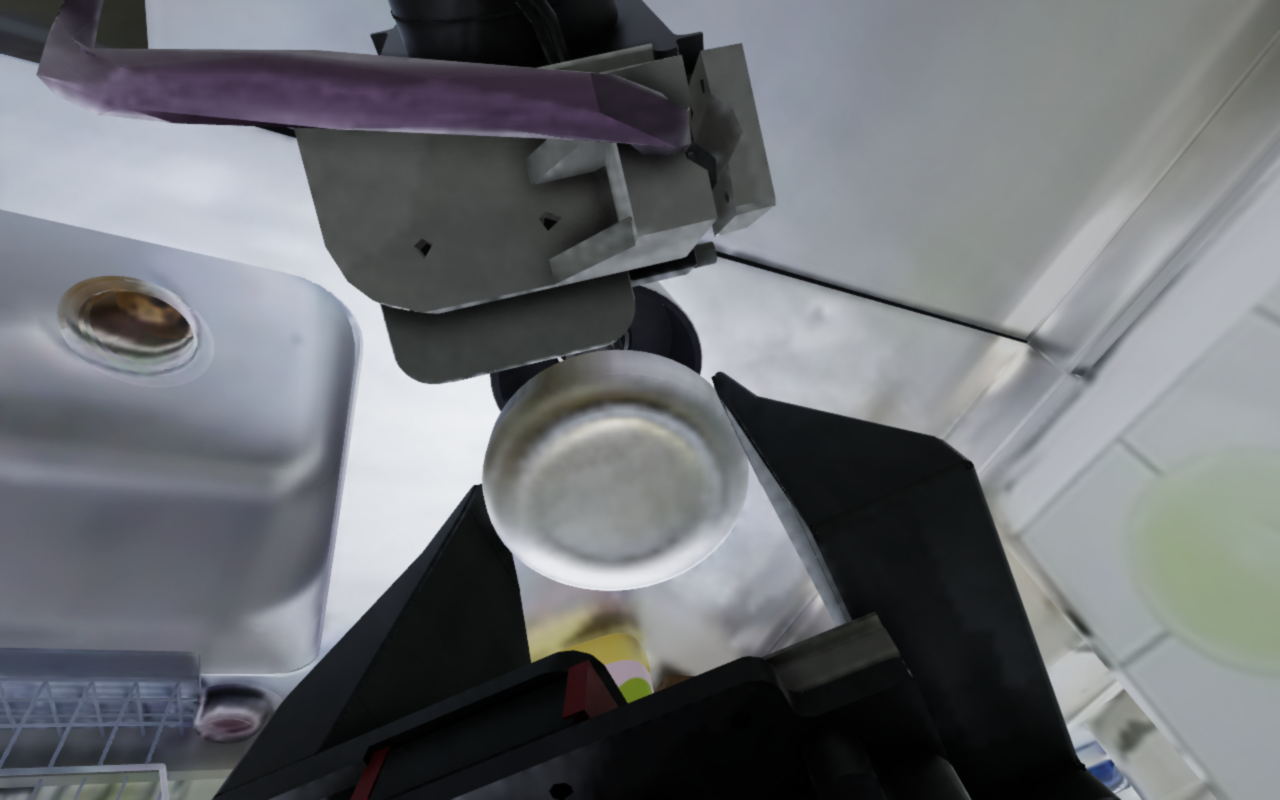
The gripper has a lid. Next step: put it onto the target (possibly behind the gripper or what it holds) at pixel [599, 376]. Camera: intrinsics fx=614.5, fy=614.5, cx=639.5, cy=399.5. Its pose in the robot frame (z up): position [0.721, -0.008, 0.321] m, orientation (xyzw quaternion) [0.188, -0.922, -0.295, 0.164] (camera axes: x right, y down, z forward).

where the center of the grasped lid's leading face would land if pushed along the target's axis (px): (598, 391)
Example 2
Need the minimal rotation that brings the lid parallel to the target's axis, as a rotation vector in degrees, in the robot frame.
[-6, -10, 0]
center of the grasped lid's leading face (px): (616, 466)
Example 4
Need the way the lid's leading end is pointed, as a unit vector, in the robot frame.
[-0.16, 0.11, -0.98]
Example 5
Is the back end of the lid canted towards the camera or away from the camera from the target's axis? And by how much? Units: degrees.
towards, 11°
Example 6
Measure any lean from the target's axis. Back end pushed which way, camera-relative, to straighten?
Away from the camera.
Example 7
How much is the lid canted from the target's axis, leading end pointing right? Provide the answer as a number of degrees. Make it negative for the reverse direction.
4
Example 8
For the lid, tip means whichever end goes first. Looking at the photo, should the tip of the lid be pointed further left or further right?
It should be pointed further left.
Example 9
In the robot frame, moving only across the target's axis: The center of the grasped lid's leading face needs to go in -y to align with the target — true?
yes
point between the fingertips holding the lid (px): (619, 475)
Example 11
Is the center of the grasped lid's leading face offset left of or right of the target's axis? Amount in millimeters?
left, 1.3 mm
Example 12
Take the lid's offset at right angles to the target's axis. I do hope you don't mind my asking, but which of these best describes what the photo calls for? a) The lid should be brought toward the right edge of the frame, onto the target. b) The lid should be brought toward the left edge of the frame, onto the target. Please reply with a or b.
a
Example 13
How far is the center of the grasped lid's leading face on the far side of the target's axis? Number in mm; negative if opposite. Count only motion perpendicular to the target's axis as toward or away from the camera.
5.3
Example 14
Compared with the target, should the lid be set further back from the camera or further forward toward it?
Further forward
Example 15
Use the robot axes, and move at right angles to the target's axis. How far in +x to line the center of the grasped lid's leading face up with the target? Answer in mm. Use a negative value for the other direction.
2.0
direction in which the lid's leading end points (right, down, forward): [-0.09, -0.47, 0.88]
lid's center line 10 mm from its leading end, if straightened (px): (622, 494)
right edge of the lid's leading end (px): (740, 440)
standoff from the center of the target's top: 32.0 mm
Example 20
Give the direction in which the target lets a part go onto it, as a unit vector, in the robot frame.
[0.00, 0.00, -1.00]
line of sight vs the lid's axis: 34°
